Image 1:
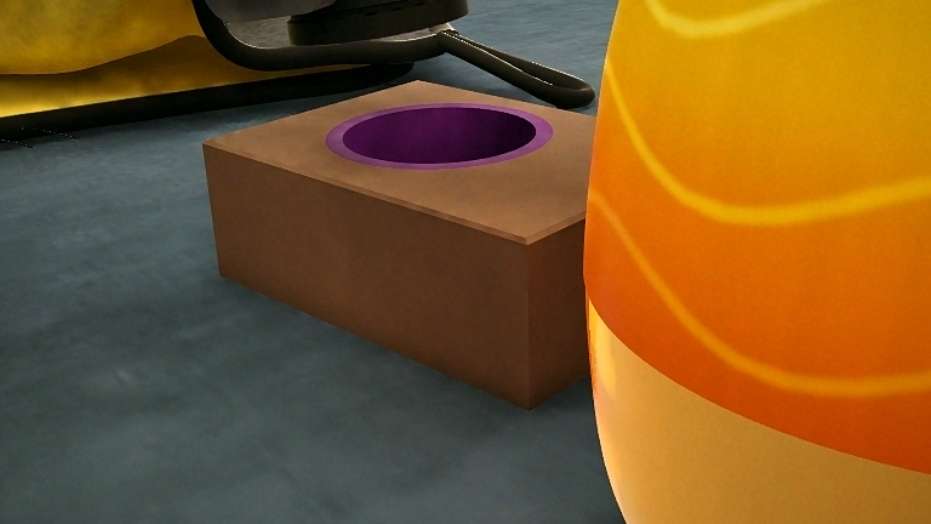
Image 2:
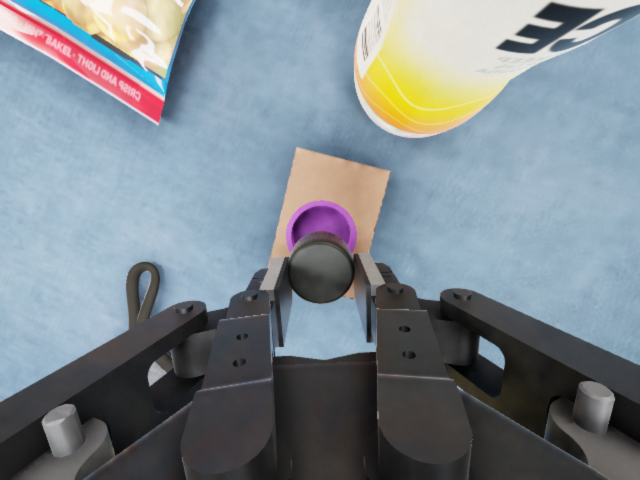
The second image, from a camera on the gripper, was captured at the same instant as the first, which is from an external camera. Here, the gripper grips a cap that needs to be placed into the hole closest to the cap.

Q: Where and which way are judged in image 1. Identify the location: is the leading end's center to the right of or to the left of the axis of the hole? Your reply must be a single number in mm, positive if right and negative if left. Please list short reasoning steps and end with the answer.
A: Leading end at x=380, y=28, hole at x=439, y=133
Gap along the axis ≈ 16.1 mm
Pushed straight in, it lands at x=386, y=126
Its miss has a component of 52.4 px left
Scale that way ≈ 6.13 px/mm
Offset = 52.4 / 6.13 = 8.5 mm
=> -8.5

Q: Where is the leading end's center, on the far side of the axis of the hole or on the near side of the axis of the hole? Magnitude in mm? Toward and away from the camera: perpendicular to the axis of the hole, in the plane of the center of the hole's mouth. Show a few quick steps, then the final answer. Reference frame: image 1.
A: Leading end at x=380, y=28, hole at x=439, y=133
Gap along the axis ≈ 16.1 mm
Pushed straight in, it lands at x=386, y=126
Its miss has a component of 9.3 px to the far side
Scale that way ≈ 1.74 px/mm
Offset = 9.3 / 1.74 = 5.3 mm
=> Far side, 5.3 mm

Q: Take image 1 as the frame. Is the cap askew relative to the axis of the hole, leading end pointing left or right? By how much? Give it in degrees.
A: Right, 7 degrees

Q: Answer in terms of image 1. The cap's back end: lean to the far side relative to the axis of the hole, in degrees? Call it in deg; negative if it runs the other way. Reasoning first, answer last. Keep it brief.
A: If it were straight, the cap would be seen about 79° from end-on
It's seen about 84° from end-on
Its back end leans 84 - 79 = 5° to the far side, so its leading end points to the near side
=> 5

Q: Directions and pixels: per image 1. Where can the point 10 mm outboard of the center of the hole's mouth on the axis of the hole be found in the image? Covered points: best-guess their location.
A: x=436, y=71

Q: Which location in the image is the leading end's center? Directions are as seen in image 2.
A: x=321, y=260

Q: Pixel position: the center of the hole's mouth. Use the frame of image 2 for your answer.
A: x=321, y=236

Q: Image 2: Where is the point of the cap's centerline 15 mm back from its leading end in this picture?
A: x=320, y=272

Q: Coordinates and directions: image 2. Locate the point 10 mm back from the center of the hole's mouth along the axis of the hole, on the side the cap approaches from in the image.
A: x=321, y=238

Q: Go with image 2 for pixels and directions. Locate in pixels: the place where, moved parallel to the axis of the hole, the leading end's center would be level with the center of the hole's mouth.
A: x=321, y=255
